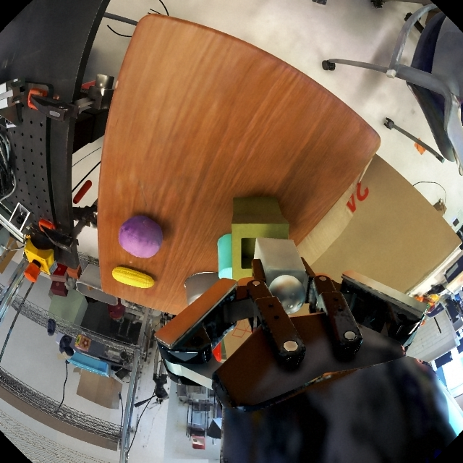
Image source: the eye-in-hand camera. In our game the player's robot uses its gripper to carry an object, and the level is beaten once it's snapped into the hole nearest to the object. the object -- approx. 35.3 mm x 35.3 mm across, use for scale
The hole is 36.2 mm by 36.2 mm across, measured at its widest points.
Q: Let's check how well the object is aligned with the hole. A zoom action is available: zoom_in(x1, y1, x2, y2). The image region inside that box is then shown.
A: zoom_in(200, 190, 330, 320)
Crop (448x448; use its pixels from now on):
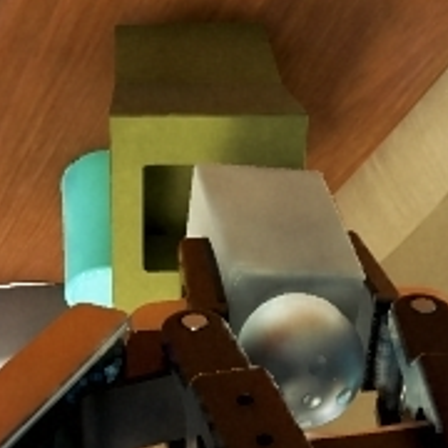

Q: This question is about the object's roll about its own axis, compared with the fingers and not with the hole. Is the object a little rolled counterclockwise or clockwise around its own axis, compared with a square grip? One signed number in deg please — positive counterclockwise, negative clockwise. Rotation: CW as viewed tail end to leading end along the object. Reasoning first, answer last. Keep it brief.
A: Across its leading end, its midline runs from (187, 222) to (311, 230)
Square in the fingers, that would run from (186, 228) to (312, 224)
So it's rolled about 6° clockwise
Answer: -6

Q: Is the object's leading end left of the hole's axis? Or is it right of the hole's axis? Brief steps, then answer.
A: Leading end at (250, 226), hole at (200, 219)
Gap along the axis ≈ 27.2 mm
Pushed straight in, it lands at (238, 192)
Its miss has a component of 44.3 px right
Scale that way ≈ 3.2 px/mm
Offset = 44.3 / 3.2 = 13.8 mm
Answer: Right

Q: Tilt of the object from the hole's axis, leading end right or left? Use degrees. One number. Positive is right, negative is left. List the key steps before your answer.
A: Leading end at (250, 226)
50 mm back along its center line: (284, 319)
If it were straight, that would be at (280, 318)
The difference has a component of 2.9 px right
At about 4.69 px/mm, that's 2.9 / 4.69 = 0.6 mm
Its tail end leans asin(0.6 / 50) = 1° that way, so its leading end points left
Answer: -1

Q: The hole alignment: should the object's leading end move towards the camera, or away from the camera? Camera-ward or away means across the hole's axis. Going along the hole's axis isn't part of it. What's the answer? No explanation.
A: Away

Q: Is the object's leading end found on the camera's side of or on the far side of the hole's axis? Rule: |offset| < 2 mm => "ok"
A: Camera's side

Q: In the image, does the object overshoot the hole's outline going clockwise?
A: Yes.

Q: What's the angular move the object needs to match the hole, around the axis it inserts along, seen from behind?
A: 5 degrees counterclockwise

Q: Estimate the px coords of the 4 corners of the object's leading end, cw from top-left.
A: (194, 160), (322, 170), (301, 286), (180, 279)

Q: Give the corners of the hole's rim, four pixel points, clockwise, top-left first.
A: (142, 164), (260, 164), (254, 270), (142, 271)

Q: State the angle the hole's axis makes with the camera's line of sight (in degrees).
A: 23

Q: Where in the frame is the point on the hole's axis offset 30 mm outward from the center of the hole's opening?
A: (207, 261)
